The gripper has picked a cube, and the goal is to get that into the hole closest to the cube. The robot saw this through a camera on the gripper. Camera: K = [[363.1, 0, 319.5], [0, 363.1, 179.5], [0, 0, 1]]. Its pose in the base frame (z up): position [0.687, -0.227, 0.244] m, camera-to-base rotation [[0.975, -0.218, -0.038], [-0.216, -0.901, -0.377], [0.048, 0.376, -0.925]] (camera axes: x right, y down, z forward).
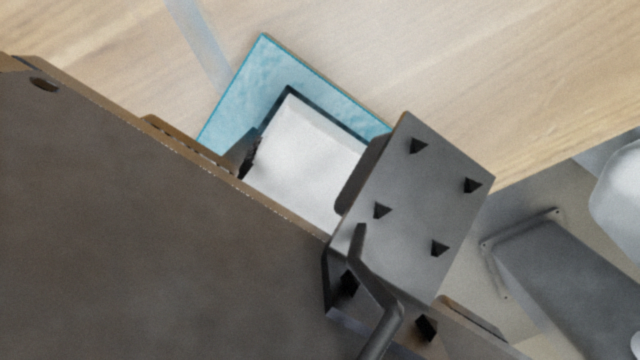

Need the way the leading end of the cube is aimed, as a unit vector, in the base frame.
[-0.03, -0.07, -1.00]

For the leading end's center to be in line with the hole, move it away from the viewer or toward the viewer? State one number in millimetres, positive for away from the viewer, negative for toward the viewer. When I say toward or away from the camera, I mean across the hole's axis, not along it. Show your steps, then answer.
Leading end at (305, 170), hole at (303, 165)
Gap along the axis ≈ 8.8 mm
Pushed straight in, it lands at (305, 165)
Its miss has a component of 0.3 px away from the viewer
Scale that way ≈ 1.53 px/mm
Offset = 0.3 / 1.53 = 0.2 mm
=> -0.2

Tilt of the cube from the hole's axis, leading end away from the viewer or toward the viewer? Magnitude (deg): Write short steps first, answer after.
If it were straight, the cube would be seen about 21° from end-on
It's seen about 16° from end-on
Its back end leans 21 - 16 = 5° toward the viewer, so its leading end points away from the viewer
=> away, 5 deg

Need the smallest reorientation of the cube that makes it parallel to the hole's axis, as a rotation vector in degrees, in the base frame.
[4, -2, 0]

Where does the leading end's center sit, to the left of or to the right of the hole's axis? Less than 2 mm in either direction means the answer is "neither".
neither

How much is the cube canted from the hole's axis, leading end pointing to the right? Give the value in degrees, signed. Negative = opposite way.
-1

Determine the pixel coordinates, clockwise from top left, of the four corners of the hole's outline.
(287, 83), (382, 151), (316, 234), (224, 178)

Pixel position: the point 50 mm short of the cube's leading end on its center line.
(308, 200)

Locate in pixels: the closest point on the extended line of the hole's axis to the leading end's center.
(303, 170)

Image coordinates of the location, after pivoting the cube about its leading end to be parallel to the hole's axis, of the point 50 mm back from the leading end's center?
(306, 208)
